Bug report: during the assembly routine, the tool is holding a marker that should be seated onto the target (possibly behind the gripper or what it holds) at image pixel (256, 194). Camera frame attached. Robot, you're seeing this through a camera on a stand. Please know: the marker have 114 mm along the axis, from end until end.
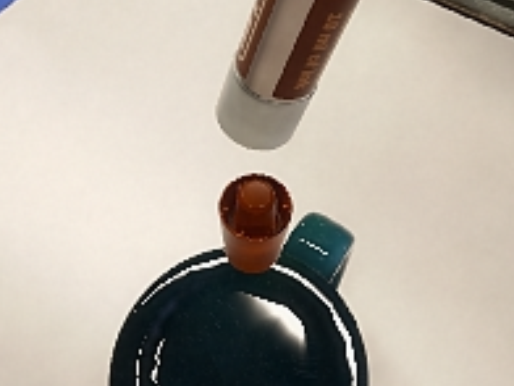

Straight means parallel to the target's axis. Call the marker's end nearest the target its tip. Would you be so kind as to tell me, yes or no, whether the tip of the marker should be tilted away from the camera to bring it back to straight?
Yes

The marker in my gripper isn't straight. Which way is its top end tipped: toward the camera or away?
Away from the camera.

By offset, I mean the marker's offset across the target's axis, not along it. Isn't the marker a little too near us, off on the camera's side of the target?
No

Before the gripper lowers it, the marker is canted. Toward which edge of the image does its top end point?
Right
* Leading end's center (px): (255, 116)
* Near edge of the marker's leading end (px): (253, 150)
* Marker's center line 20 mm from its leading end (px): (282, 55)
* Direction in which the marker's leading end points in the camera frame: [-0.29, 0.65, 0.70]
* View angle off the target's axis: 28.7 deg
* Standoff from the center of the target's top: 22.0 mm
